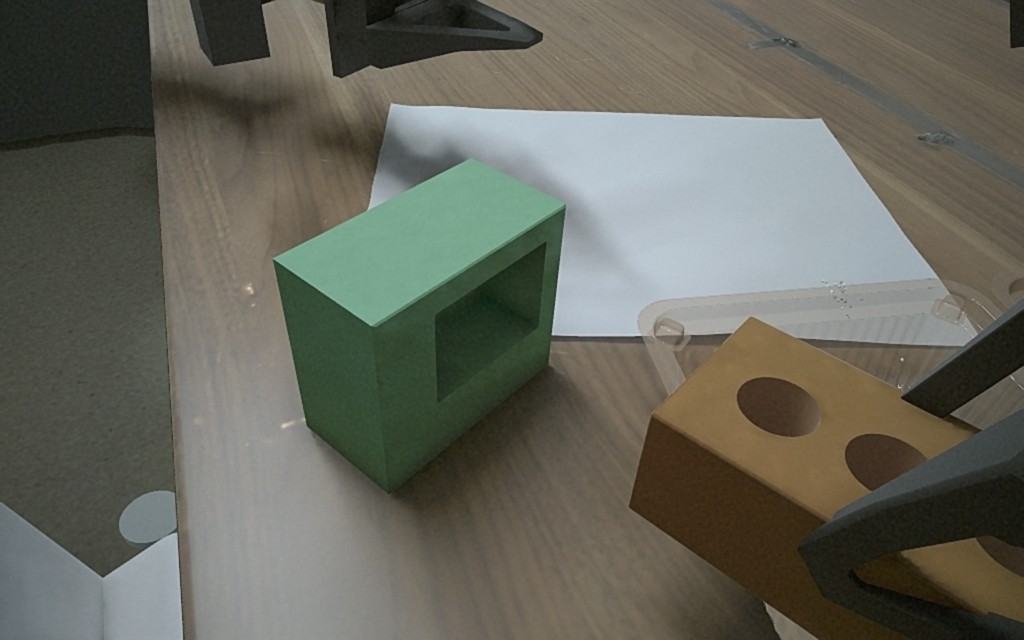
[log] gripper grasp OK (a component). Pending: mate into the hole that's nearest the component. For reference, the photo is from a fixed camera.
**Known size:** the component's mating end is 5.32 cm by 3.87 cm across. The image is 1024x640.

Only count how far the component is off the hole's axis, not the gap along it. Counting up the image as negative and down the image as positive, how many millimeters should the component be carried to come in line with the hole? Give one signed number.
+8.1 mm
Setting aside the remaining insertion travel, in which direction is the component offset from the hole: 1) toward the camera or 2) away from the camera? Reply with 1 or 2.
1
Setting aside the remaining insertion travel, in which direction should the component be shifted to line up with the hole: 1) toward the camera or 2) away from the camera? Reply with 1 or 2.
2
